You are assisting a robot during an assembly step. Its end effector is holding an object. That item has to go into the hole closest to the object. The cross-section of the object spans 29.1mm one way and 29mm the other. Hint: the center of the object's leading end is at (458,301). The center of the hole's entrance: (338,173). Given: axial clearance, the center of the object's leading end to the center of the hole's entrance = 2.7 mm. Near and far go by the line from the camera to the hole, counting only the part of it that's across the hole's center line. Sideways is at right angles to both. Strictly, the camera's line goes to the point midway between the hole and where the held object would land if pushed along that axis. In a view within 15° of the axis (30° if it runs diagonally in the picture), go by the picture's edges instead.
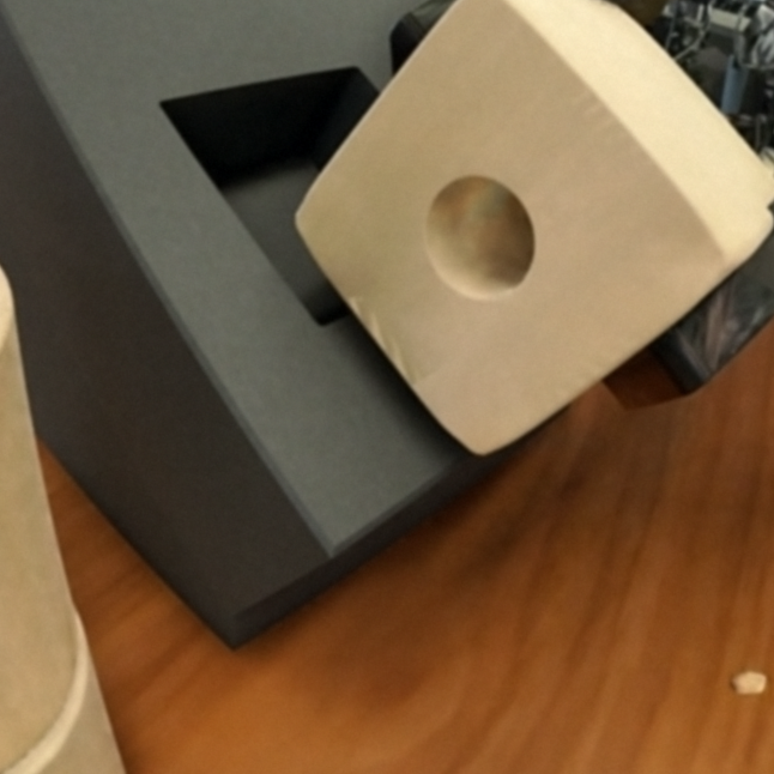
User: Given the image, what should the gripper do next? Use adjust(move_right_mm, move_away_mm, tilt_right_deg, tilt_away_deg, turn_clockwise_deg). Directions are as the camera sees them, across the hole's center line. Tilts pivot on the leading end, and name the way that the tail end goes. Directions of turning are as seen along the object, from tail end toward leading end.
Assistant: adjust(-19.0, 7.5, -3, -7, 0)

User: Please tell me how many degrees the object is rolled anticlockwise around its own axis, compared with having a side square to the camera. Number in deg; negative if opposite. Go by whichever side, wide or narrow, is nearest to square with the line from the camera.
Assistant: -10

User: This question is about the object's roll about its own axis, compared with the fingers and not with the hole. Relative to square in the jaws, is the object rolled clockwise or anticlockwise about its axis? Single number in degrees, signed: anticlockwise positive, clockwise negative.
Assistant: -1

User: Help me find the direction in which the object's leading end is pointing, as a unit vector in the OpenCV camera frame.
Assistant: [-0.52, 0.61, 0.60]

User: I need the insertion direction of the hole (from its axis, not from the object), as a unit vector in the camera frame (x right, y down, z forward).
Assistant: [-0.44, 0.58, 0.69]

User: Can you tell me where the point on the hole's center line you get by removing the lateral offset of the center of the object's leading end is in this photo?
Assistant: (348,158)

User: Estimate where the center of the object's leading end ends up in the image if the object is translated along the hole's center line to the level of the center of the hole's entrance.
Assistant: (445,315)

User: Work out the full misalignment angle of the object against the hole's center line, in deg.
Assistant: 7°
